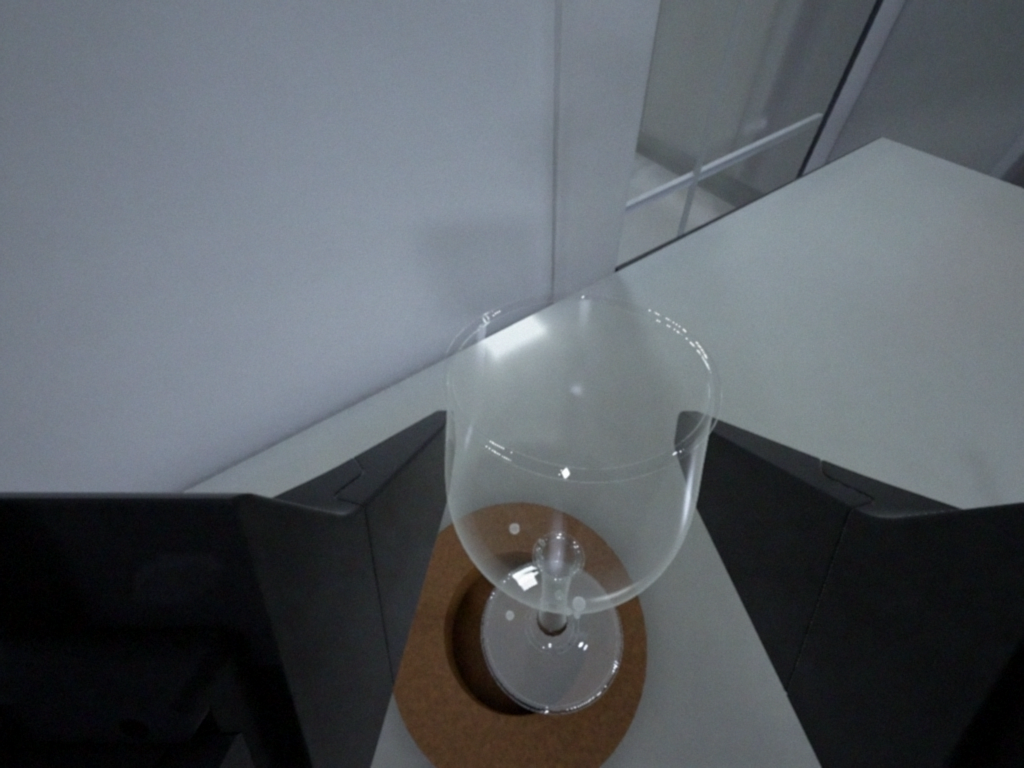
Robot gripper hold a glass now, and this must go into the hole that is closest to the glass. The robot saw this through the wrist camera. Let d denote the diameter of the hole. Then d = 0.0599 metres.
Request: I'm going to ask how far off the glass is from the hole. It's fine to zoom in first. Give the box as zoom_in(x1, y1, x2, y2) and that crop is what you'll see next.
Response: zoom_in(210, 138, 840, 768)
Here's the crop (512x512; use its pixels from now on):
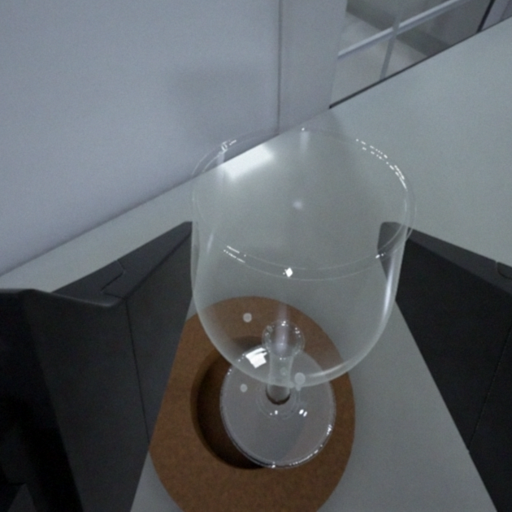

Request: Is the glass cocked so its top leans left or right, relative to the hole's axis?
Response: Right

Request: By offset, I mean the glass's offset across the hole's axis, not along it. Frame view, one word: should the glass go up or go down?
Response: up

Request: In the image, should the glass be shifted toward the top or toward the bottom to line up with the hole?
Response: Toward the top

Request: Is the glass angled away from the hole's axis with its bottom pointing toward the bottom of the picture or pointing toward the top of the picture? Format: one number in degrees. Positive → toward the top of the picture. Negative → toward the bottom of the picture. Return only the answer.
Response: -11

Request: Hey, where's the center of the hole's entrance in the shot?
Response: [248, 396]

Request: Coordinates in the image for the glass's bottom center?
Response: [277, 399]

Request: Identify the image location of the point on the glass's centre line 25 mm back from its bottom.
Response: [279, 380]

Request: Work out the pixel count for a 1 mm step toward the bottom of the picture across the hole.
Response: 2.2

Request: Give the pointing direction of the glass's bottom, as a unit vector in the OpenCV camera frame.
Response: [0.03, 0.73, 0.69]

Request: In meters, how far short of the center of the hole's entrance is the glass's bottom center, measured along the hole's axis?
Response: Unclear from nearly end-on: probably 0.001 to 0.022 m. A look from the side would help.

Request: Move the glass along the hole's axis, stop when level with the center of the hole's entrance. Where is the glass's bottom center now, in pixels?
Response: [277, 400]

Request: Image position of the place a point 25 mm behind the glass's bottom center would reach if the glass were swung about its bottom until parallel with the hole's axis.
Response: [277, 391]
